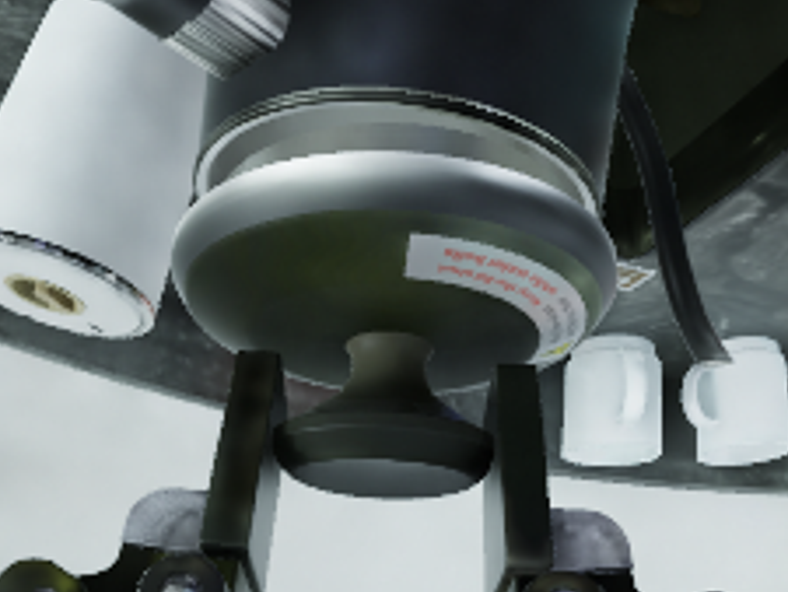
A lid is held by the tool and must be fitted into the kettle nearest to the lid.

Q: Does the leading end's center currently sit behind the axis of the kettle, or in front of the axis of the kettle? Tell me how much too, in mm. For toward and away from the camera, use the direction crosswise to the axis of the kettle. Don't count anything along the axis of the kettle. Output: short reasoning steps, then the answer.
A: Leading end at (395, 234), kettle at (394, 224)
Gap along the axis ≈ 4.1 mm
Pushed straight in, it lands at (398, 216)
Its miss has a component of 9.1 px toward the viewer
Scale that way ≈ 2.48 px/mm
Offset = 9.1 / 2.48 = 3.7 mm
Answer: in front, 3.7 mm

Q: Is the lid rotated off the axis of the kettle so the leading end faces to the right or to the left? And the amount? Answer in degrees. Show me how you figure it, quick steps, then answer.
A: Leading end at (395, 234)
30 mm back along its center line: (388, 383)
If it were straight, that would be at (375, 384)
The difference has a component of 11.9 px to the right
At about 5.83 px/mm, that's 11.9 / 5.83 = 2.0 mm
Its back end leans asin(2.0 / 30) = 4° that way, so its leading end points to the left
Answer: left, 4 degrees

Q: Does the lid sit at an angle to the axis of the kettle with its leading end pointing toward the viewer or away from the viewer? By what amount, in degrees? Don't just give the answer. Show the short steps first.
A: Leading end at (395, 234)
30 mm back along its center line: (388, 383)
If it were straight, that would be at (375, 384)
The difference has a component of 2.6 px toward the viewer
At about 1.69 px/mm, that's 2.6 / 1.69 = 1.5 mm
Its back end leans asin(1.5 / 30) = 3° that way, so its leading end points away from the viewer
Answer: away, 3 degrees
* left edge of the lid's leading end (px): (216, 220)
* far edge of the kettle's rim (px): (384, 300)
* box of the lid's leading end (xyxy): [215, 120, 577, 312]
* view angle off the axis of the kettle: 61 degrees
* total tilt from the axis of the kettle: 5 degrees
